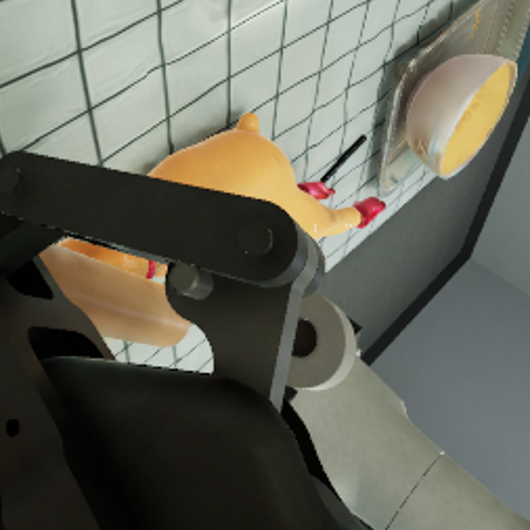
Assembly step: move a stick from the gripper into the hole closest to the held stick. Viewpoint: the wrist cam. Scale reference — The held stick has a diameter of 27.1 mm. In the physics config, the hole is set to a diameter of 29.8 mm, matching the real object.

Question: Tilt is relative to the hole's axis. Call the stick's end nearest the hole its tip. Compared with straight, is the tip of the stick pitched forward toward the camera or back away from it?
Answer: The tip is pitched back away from the camera.
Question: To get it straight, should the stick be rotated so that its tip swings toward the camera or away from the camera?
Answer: Toward the camera
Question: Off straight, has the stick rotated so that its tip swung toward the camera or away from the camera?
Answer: Away from the camera
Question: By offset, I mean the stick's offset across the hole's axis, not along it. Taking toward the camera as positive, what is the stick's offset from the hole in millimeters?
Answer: 6.7 mm
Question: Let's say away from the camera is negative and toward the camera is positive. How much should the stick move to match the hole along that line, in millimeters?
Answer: -6.7 mm
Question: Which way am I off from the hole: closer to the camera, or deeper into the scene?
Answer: Closer to the camera.
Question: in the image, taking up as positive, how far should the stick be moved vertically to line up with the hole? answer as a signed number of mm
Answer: +11.7 mm
